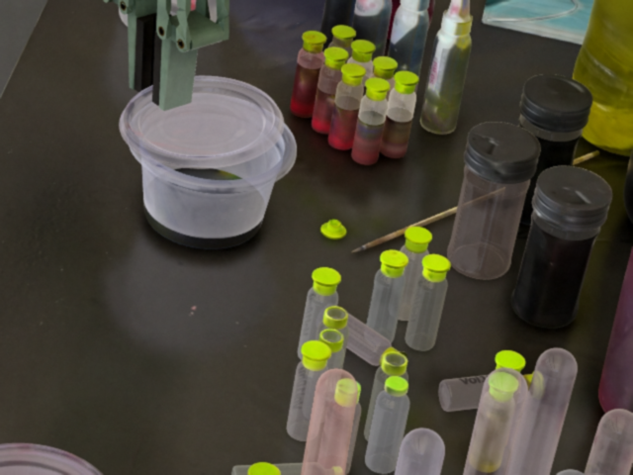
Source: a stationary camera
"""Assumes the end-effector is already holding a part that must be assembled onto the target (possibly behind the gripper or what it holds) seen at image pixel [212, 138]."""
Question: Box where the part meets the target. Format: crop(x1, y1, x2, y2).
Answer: crop(0, 0, 390, 390)
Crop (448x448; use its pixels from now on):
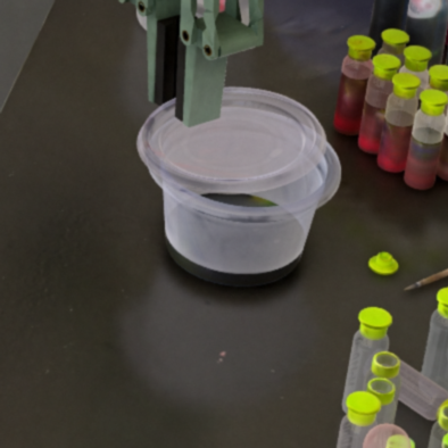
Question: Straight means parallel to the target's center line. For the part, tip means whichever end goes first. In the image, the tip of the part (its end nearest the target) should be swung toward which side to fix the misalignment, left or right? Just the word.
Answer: left
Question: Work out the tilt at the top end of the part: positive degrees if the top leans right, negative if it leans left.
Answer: -7°
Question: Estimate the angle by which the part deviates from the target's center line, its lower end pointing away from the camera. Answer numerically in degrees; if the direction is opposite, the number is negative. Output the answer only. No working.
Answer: 0
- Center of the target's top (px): (244, 158)
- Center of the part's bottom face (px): (232, 143)
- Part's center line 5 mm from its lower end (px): (231, 135)
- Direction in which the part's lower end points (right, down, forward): [-0.02, 0.81, 0.58]
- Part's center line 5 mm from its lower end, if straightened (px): (233, 135)
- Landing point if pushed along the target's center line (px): (230, 156)
